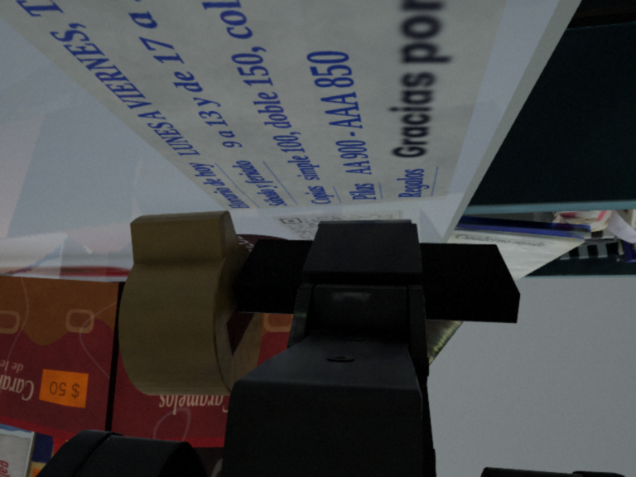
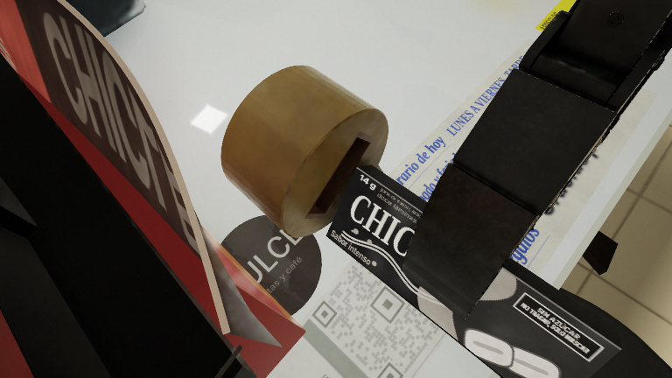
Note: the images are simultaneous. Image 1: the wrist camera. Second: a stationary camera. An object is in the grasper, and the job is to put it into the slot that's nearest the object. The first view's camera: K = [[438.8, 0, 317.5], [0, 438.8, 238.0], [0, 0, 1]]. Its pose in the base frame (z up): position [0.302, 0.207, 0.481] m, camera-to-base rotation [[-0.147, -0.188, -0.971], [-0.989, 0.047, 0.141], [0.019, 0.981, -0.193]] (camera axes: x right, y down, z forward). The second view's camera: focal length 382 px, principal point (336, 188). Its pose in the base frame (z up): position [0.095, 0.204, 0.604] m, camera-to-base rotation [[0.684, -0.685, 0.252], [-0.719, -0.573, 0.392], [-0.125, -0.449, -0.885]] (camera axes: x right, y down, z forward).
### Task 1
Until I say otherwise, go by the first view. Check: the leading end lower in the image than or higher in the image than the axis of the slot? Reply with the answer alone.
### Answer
Higher
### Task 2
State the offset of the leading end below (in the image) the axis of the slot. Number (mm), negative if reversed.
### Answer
-16.8
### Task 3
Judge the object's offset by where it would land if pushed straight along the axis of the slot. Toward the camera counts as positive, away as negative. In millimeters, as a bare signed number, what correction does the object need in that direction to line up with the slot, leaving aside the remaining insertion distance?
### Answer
1.3
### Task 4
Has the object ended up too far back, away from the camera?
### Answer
Yes
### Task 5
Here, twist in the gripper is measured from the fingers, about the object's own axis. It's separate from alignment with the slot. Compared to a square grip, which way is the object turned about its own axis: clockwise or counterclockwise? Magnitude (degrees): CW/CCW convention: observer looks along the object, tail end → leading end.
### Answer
9° counterclockwise
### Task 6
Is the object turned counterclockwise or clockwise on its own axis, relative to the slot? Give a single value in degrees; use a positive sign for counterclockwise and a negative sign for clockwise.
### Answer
+11
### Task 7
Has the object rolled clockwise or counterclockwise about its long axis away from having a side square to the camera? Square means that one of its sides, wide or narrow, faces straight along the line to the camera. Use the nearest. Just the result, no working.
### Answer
Counterclockwise
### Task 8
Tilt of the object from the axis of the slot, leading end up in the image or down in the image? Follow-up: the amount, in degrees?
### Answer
3° up
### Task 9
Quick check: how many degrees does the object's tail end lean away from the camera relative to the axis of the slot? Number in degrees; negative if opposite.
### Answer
-1
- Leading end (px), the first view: (247, 273)
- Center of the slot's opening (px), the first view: (242, 316)
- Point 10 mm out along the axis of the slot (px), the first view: (267, 316)
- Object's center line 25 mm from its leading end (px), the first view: (309, 274)
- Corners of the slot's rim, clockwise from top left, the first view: (251, 282), (255, 310), (232, 356), (226, 324)
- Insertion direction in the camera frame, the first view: [-0.99, 0.05, 0.14]
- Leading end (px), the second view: (347, 199)
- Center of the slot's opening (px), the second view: (339, 177)
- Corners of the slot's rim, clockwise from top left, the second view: (357, 137), (370, 142), (324, 213), (308, 213)
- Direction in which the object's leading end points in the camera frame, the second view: [-0.72, -0.53, 0.44]
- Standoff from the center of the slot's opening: 1.7 mm
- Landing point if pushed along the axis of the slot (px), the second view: (344, 197)
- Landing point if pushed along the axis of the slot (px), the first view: (243, 273)
